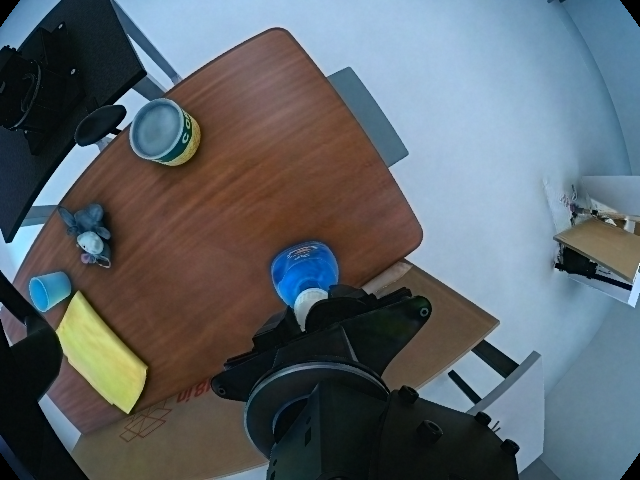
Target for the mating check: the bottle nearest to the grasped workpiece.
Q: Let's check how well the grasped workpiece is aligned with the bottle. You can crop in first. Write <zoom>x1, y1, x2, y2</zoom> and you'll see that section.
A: <zoom>270, 250, 370, 350</zoom>
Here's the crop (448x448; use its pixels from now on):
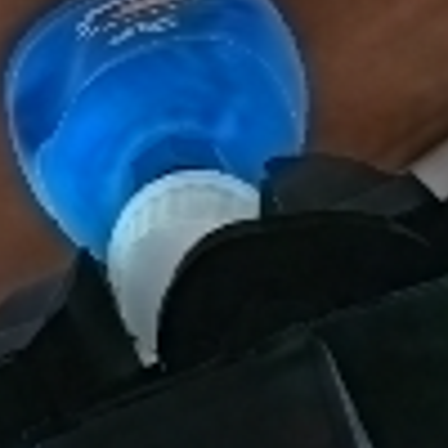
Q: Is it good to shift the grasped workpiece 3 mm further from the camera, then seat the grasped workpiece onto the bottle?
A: Not yet. Tilt the grasped workpiece's rear end 3.7° to the right and 12.3° further from the camera, pivoting on its leading end. Then make that move, and push it straight on.
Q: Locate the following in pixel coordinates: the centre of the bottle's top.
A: (188, 212)
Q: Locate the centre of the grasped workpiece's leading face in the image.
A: (199, 255)
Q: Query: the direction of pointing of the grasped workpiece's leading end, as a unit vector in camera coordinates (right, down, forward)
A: [0.00, 0.06, 1.00]
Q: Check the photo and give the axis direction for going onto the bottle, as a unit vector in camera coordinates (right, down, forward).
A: [-0.12, -0.14, 0.98]
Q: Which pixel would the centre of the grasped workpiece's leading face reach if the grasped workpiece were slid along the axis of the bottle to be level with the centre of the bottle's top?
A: (184, 196)
